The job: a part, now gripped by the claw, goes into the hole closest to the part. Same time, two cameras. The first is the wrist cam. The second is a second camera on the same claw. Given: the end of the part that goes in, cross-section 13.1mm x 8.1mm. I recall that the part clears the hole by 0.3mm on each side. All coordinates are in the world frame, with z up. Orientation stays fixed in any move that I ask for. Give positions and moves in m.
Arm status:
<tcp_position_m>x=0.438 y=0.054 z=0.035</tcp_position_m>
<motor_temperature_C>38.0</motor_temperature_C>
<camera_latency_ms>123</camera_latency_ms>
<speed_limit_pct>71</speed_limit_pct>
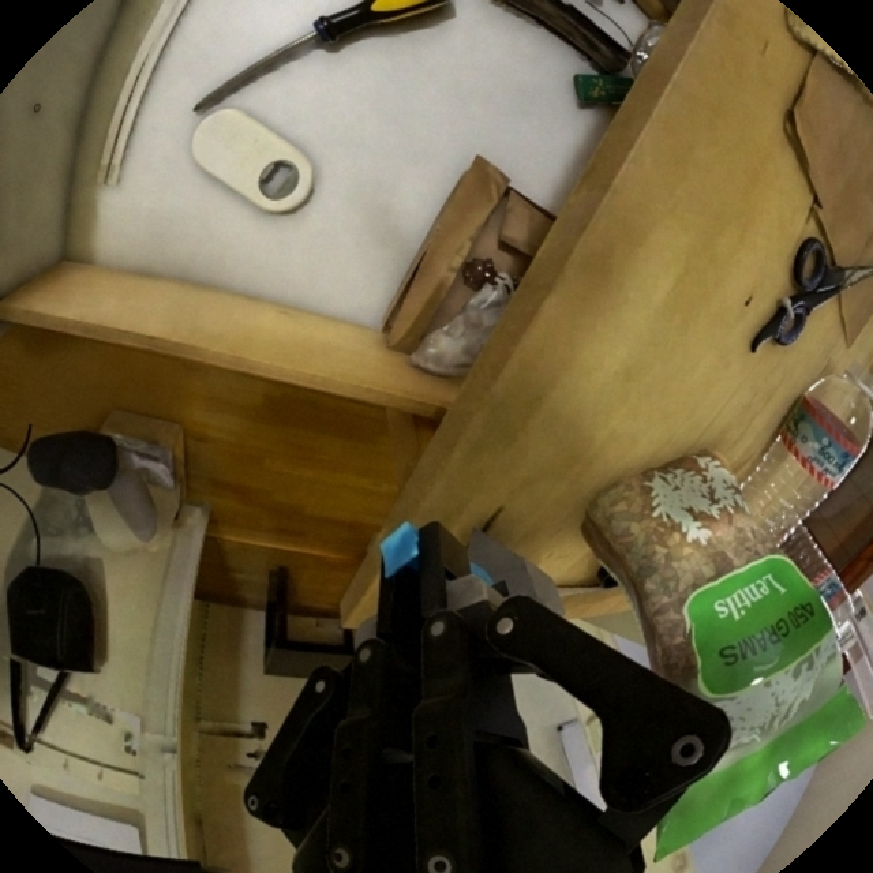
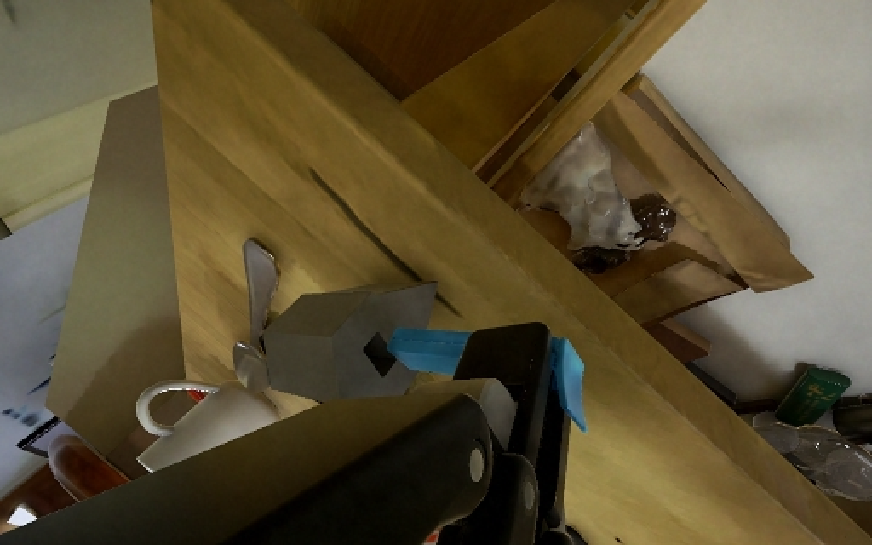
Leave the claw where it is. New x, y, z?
x=0.438 y=0.054 z=0.035
